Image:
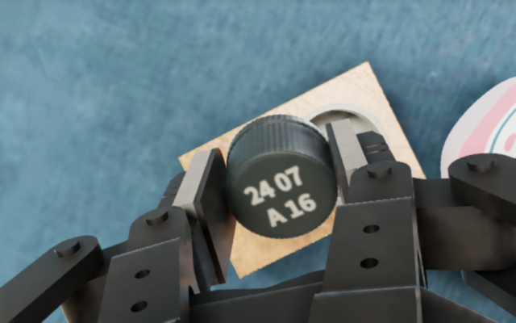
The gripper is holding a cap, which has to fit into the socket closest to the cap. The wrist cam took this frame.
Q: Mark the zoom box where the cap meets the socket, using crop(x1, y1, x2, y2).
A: crop(70, 0, 390, 320)
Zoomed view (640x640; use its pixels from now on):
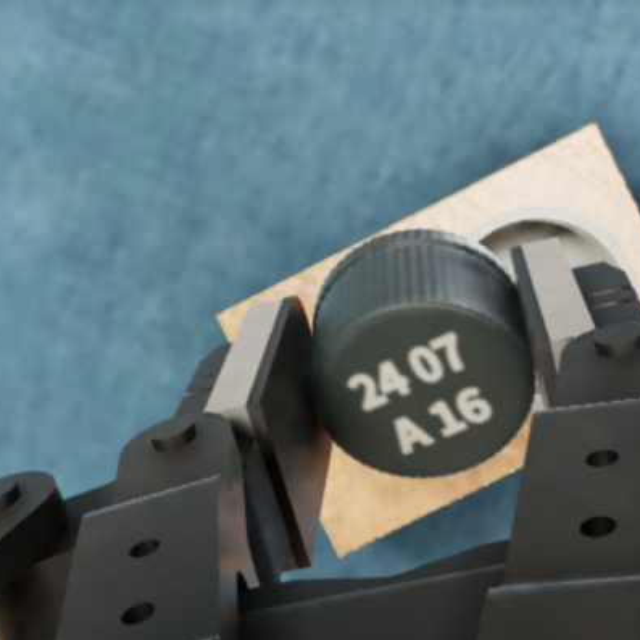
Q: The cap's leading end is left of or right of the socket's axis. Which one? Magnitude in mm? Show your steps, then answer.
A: Leading end at [418, 322], socket at [538, 310]
Gap along the axis ≈ 39.8 mm
Pushed straight in, it lands at [418, 311]
Its miss has a component of 120.6 px left
Scale that way ≈ 5.51 px/mm
Offset = 120.6 / 5.51 = 21.9 mm
Answer: 21.9 mm left
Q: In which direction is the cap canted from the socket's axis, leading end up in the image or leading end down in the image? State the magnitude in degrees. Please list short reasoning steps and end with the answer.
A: Leading end at [418, 322]
10 mm back along its center line: [421, 360]
If it were straight, that would be at [419, 325]
The difference has a component of 35.4 px down in the image
At about 7.21 px/mm, that's 35.4 / 7.21 = 4.9 mm
Its tail end leans asin(4.9 / 10) = 29° that way, so its leading end points up in the image
Answer: 29 degrees up
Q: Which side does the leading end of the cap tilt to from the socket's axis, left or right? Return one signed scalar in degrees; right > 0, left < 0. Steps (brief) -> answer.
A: Leading end at [418, 322]
10 mm back along its center line: [421, 360]
If it were straight, that would be at [419, 325]
The difference has a component of 2.5 px right
At about 7.21 px/mm, that's 2.5 / 7.21 = 0.3 mm
Its tail end leans asin(0.3 / 10) = 2° that way, so its leading end points left
Answer: -2
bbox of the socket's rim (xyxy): [447, 218, 630, 401]
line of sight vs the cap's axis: 32 degrees
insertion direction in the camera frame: [0.03, -0.05, 1.00]
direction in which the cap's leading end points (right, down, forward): [0.00, -0.53, 0.85]
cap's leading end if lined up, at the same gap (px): [568, 320]
